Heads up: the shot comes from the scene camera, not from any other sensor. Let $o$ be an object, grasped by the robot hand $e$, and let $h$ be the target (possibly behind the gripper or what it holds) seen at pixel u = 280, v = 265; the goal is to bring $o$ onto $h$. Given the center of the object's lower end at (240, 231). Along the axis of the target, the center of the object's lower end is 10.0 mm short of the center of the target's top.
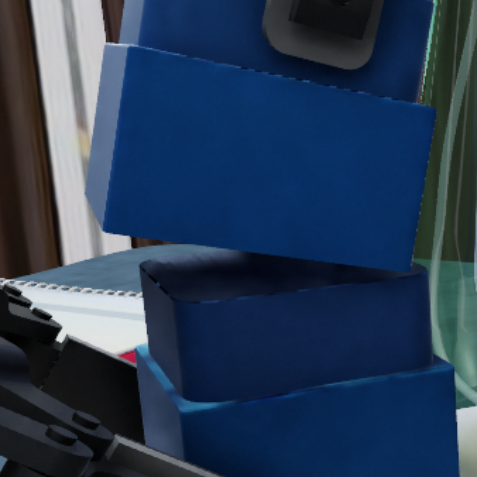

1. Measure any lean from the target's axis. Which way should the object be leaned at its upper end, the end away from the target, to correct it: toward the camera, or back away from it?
Toward the camera

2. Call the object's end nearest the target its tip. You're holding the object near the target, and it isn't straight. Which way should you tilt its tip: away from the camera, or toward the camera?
away

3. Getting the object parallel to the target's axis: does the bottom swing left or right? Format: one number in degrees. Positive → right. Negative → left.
13

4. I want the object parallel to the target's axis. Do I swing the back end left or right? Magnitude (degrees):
Left, 13°

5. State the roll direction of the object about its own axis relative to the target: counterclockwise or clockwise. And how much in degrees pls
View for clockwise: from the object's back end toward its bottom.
Clockwise, 3°

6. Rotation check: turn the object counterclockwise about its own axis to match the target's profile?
Yes

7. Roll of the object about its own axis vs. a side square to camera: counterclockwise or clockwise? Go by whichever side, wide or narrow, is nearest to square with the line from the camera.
Counterclockwise

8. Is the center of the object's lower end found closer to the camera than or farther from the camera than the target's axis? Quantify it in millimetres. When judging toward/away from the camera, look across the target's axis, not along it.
Closer, 6 mm

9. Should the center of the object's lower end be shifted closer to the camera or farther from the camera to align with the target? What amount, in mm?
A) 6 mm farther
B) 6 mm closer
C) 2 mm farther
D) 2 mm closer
A

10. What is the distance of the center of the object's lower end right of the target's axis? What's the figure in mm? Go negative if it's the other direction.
-9

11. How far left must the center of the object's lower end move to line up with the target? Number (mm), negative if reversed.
-9
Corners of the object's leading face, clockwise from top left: (83, 193), (339, 230), (412, 273), (103, 233)
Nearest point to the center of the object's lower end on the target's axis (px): (277, 225)
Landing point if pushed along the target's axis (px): (244, 273)
